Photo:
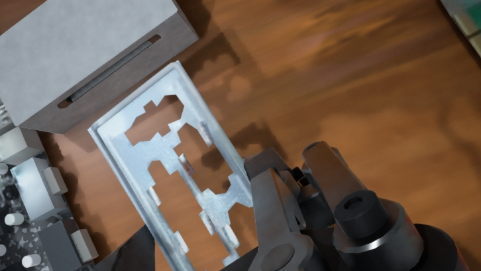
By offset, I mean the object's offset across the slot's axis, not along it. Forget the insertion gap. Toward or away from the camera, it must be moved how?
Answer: Away from the camera

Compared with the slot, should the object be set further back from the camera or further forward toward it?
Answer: Further back

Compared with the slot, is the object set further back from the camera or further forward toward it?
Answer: Further forward

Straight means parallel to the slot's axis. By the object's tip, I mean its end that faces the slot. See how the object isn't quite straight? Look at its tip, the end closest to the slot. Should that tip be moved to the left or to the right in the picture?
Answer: Right

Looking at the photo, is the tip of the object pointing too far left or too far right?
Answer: It's pointing too far left.

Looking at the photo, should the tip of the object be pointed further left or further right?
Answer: It should be pointed further right.
